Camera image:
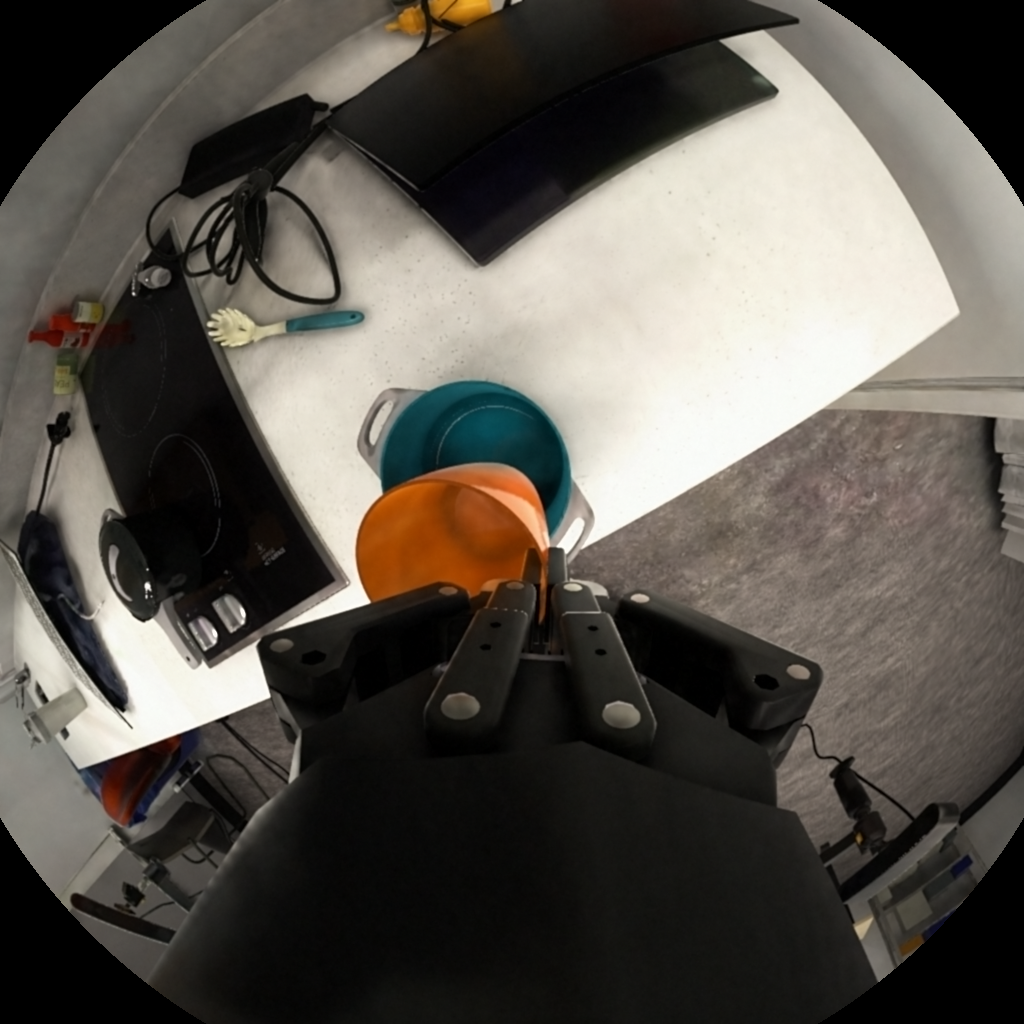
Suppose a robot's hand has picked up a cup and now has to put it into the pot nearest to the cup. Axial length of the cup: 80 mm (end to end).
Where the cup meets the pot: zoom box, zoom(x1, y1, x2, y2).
zoom(270, 270, 650, 650)
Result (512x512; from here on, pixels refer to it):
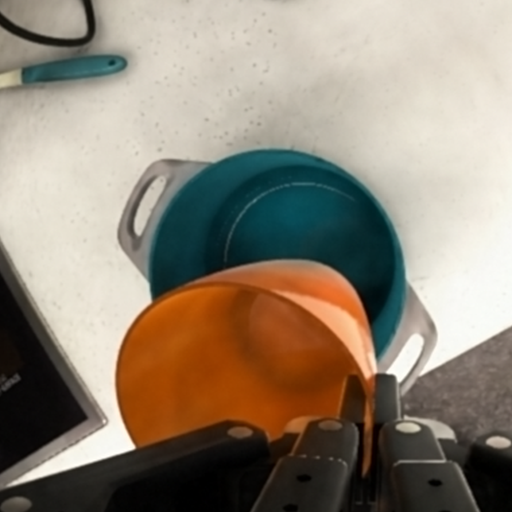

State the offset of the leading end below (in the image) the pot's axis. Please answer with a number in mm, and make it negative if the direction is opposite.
12.2

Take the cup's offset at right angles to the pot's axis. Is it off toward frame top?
No

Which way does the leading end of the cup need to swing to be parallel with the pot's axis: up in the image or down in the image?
Down

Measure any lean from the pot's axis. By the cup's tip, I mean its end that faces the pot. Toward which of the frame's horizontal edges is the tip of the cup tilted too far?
Toward the top edge

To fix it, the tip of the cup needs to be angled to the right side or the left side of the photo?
It needs to be angled to the left side.

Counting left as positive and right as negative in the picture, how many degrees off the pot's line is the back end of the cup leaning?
5°

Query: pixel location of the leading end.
(304, 318)

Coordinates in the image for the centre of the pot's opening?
(270, 283)

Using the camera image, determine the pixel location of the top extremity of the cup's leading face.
(301, 258)

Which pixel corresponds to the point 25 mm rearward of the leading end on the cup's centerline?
(287, 342)

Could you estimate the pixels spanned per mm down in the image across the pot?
2.3

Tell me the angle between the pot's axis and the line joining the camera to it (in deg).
16

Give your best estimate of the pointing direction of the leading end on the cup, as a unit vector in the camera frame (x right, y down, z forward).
[0.21, -0.35, 0.91]

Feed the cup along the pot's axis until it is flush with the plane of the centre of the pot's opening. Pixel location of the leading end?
(308, 312)
